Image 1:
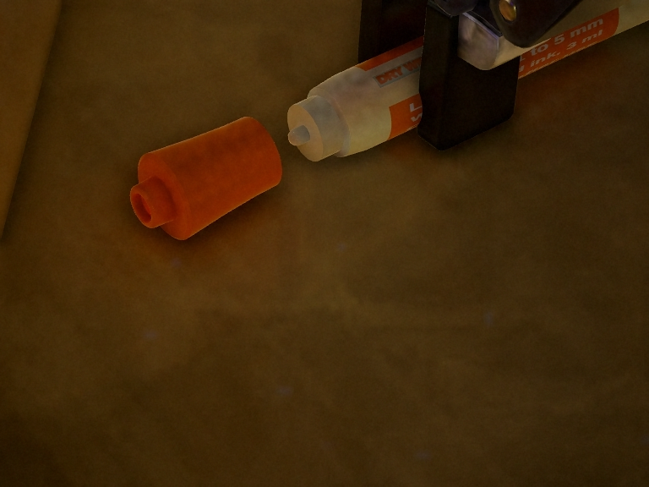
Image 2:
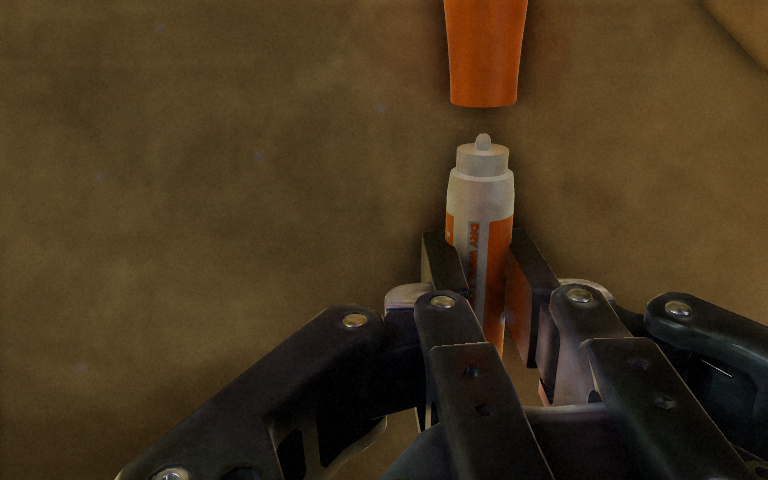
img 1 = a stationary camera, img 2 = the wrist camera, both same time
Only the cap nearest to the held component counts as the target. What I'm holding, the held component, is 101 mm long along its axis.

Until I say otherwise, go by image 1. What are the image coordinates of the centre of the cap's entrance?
(259, 151)
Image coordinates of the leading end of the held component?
(289, 140)
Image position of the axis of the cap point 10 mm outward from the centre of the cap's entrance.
(298, 133)
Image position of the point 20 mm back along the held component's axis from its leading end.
(366, 105)
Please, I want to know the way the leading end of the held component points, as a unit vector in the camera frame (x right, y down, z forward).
[-0.81, 0.39, -0.44]
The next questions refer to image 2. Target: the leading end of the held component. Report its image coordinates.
(483, 133)
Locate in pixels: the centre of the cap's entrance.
(483, 100)
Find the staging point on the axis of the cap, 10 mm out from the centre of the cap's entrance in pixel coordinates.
(482, 141)
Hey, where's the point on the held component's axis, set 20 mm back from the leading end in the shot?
(479, 209)
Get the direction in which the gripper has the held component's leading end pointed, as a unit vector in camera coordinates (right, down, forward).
[-0.01, -0.92, -0.40]
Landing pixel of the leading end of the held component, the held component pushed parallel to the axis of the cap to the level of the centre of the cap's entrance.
(484, 99)
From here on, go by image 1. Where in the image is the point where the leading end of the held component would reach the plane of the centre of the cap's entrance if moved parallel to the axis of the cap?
(257, 155)
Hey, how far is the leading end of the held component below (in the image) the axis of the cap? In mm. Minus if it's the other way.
0.6
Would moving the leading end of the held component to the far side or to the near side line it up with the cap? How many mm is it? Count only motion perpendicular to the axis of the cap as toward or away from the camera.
1.5 mm to the near side
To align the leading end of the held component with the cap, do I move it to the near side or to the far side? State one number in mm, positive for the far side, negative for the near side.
-1.5
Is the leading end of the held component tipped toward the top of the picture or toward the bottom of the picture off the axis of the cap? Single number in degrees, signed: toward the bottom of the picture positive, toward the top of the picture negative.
-1.1
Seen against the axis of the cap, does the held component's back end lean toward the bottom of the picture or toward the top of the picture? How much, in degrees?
1.1° down
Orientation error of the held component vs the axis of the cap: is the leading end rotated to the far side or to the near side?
far side
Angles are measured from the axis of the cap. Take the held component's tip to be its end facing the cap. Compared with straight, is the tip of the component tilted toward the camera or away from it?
The tip is tilted 1.6° away from the camera.
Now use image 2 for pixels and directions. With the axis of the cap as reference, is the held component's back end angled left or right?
left
